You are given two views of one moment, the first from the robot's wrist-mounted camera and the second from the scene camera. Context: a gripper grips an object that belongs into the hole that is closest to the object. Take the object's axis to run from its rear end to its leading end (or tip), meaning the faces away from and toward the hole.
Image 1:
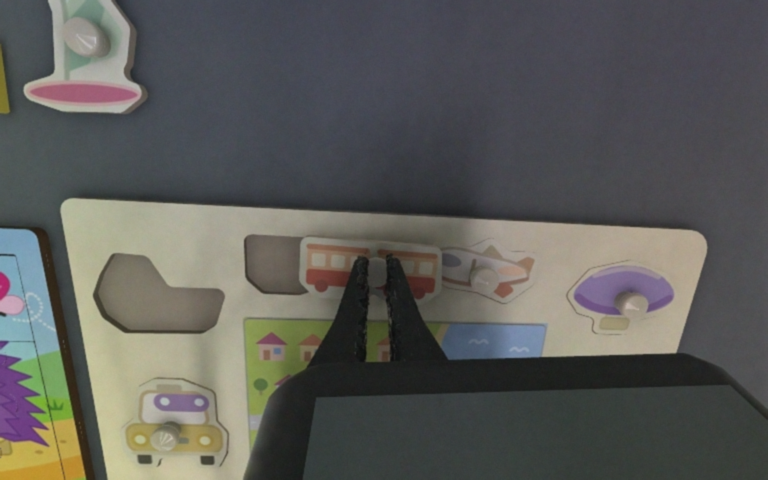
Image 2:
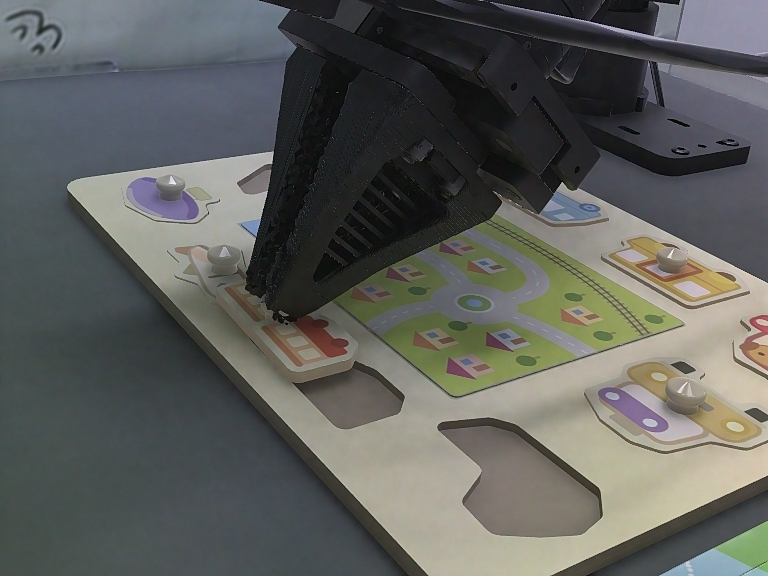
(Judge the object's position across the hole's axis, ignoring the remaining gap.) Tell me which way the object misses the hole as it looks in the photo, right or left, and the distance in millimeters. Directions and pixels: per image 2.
Left, 14 millimeters
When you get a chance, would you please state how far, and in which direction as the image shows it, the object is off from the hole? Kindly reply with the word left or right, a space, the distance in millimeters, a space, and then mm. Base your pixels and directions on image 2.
left 14 mm
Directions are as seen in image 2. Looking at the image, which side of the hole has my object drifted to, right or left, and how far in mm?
Left, 14 mm
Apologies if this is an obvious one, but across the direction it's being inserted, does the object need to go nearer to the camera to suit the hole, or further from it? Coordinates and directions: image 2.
nearer
